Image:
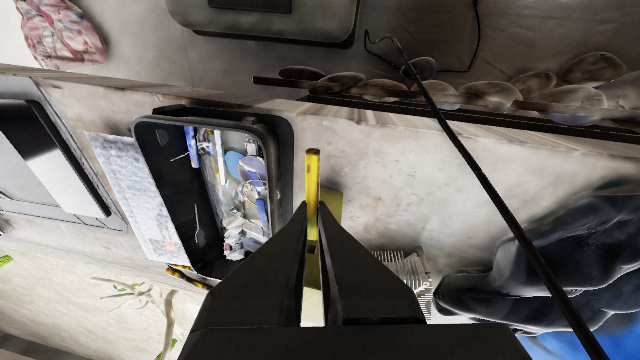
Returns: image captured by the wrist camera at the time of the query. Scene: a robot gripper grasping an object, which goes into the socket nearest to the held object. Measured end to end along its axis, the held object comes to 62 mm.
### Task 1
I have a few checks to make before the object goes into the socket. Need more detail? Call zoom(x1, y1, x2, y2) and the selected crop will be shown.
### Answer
zoom(260, 180, 360, 280)
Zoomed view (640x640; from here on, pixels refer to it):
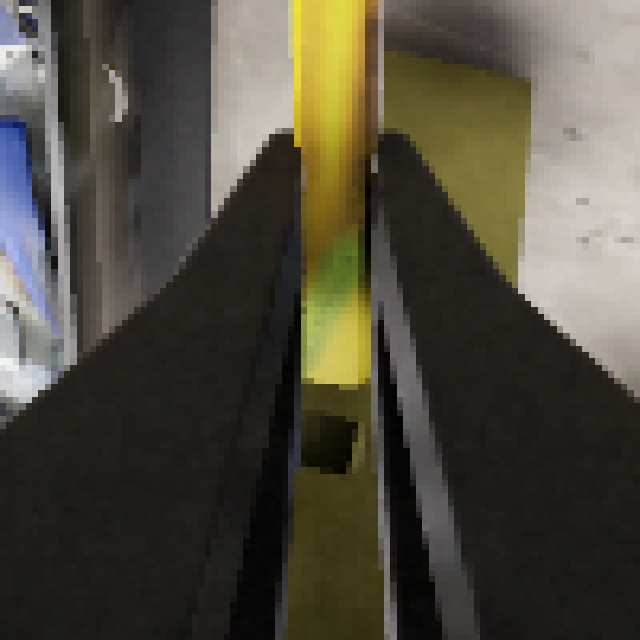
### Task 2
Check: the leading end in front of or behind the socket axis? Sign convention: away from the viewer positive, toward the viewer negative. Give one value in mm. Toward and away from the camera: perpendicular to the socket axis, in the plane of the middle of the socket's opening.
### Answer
-0.2
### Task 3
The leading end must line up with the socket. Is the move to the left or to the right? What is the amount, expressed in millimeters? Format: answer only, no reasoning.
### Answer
0.2 mm right
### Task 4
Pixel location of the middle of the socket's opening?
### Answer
(324, 441)
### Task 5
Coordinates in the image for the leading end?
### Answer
(336, 367)
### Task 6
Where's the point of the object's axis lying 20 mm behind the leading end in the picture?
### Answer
(337, 217)
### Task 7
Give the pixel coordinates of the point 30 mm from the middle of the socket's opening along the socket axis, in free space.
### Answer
(365, 233)
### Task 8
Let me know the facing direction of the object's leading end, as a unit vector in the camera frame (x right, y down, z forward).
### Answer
[-0.02, 0.87, 0.50]
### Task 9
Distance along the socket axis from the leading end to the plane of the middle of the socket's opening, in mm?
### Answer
11.8 mm
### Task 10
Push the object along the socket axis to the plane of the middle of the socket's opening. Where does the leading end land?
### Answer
(322, 442)
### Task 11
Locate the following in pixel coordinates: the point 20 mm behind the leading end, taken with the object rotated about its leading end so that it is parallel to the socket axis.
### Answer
(365, 220)
